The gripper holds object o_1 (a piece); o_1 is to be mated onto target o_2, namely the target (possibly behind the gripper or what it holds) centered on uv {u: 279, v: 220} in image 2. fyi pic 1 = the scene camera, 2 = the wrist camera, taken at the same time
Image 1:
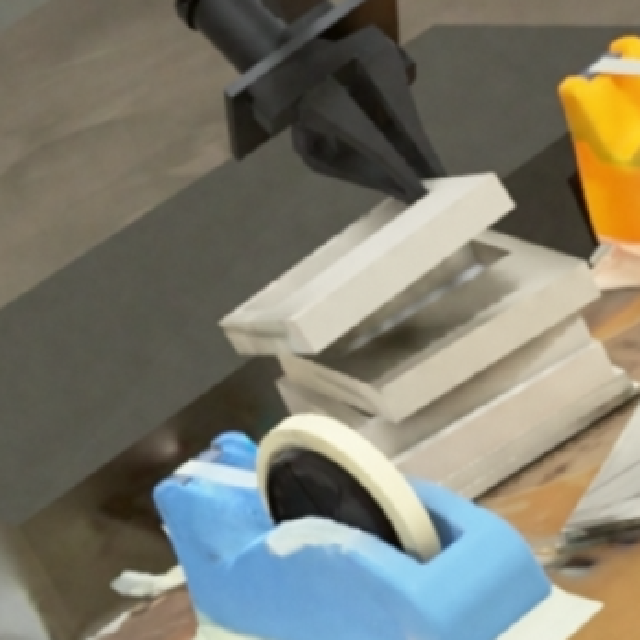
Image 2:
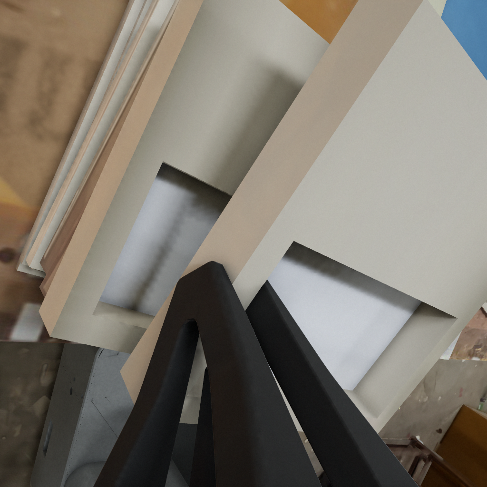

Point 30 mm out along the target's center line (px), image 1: (401, 250)
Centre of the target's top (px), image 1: (427, 304)
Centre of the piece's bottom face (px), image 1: (375, 281)
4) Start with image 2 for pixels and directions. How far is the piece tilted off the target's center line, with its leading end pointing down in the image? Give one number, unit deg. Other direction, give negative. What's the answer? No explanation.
-12
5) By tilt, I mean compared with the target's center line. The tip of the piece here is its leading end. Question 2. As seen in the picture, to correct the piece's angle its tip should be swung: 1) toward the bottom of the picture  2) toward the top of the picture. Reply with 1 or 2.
1
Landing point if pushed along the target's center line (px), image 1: (394, 323)
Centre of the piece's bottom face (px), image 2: (354, 258)
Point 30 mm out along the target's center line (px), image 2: (334, 245)
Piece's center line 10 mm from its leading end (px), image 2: (374, 274)
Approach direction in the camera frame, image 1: [0.39, 0.84, 0.38]
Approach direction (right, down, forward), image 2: [-0.51, -0.29, 0.81]
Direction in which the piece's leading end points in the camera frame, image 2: [-0.47, -0.50, 0.72]
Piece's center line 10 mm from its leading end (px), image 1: (363, 264)
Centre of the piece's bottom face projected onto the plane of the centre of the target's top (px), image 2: (312, 239)
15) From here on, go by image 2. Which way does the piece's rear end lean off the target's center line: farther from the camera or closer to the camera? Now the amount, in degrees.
5° farther
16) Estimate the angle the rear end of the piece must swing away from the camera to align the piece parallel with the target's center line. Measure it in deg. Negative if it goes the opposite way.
-5
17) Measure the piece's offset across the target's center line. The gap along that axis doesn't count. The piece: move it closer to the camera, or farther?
Closer
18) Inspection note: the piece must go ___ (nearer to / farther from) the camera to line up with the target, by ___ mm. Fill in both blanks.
Nearer to, 18.4 mm
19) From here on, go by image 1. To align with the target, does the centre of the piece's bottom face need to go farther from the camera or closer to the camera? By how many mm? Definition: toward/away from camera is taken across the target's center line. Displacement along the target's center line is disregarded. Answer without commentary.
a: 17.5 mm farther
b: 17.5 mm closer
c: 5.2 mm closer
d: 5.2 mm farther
d
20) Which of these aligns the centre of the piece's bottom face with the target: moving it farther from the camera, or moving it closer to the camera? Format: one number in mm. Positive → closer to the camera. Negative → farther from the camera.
-5.2
